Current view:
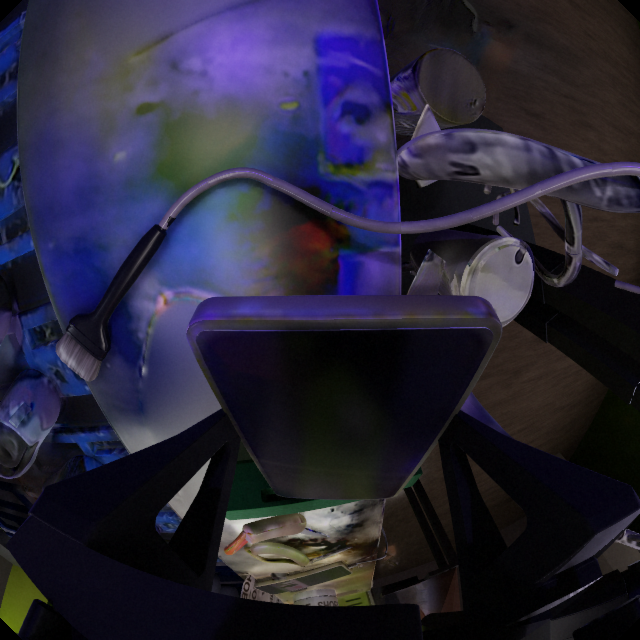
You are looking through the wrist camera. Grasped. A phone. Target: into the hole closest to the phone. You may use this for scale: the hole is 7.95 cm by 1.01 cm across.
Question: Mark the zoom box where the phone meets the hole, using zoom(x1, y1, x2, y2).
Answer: zoom(180, 220, 530, 570)
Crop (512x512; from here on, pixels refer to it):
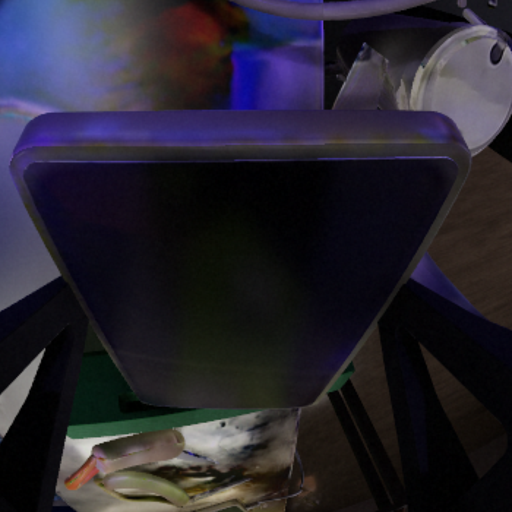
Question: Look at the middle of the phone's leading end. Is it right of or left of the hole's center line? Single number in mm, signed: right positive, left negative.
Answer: 11.3
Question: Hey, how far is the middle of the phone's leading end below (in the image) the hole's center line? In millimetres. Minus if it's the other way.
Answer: 5.0
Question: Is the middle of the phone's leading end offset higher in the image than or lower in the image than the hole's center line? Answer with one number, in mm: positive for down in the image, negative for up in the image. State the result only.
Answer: 5.0
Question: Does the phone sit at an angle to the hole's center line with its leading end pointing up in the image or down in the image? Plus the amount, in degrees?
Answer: 0.5° down
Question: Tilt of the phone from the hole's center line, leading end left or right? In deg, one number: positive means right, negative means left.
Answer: -0.8
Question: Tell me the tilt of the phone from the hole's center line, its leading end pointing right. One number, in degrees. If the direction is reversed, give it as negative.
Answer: -0.8
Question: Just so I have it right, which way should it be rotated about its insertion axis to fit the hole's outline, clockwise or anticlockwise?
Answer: Anticlockwise
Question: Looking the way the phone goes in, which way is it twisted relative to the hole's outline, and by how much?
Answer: Clockwise, 13.6°
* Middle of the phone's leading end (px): [228, 400]
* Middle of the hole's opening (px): [203, 390]
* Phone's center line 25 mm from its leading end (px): [229, 386]
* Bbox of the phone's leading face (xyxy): [150, 387, 305, 408]
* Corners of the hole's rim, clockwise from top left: [117, 393], [284, 362], [290, 381], [120, 413]
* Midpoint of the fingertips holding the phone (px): [235, 293]
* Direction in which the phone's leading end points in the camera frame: [0.03, 0.73, 0.68]
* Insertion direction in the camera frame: [0.04, 0.73, 0.69]
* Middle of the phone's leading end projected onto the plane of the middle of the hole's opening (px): [228, 400]
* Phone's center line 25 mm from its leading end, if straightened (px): [229, 386]
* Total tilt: 1.0°
